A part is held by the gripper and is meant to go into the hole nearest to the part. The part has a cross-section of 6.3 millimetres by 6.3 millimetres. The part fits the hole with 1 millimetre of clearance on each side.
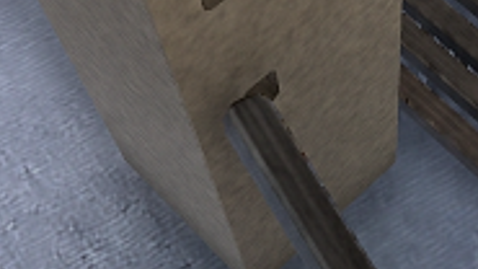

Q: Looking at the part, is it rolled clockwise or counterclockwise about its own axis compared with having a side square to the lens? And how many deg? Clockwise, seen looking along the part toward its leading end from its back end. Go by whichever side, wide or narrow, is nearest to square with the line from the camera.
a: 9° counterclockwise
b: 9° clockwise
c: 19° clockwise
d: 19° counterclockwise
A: c
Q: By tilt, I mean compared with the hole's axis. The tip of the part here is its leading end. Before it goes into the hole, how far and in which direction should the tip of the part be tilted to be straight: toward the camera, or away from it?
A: 9° away from the camera
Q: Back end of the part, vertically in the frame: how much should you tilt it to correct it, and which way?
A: 15°, up
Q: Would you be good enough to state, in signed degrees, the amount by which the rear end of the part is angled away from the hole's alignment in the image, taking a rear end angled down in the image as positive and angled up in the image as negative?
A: +15°
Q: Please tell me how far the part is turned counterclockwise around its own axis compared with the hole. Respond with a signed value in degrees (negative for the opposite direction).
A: -10
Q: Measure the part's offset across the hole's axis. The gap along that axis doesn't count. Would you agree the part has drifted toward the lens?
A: Yes
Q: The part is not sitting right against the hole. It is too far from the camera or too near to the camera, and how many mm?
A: Too near to the camera, by 10.5 mm.
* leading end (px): (239, 102)
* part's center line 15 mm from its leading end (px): (298, 199)
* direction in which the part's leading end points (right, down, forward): [-0.52, -0.84, 0.16]
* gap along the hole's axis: 3.1 mm
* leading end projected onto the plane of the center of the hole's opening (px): (223, 87)
